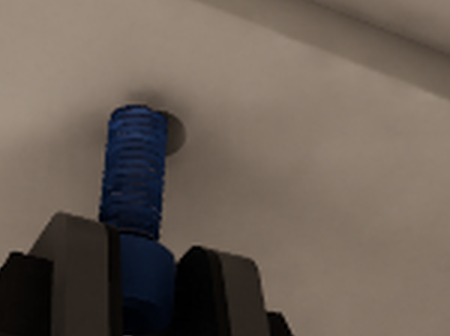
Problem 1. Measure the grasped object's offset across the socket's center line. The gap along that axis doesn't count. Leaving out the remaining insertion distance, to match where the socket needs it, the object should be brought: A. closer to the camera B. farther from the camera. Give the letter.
B

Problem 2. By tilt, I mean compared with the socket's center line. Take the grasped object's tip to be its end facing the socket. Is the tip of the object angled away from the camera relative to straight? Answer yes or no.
no

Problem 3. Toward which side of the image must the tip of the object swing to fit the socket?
Left

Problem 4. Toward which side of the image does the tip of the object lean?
Right

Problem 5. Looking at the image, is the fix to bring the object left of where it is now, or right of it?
The fix is to bring it right.

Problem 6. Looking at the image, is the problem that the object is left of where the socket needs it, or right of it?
It's left of it.

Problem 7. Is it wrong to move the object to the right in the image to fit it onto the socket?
No
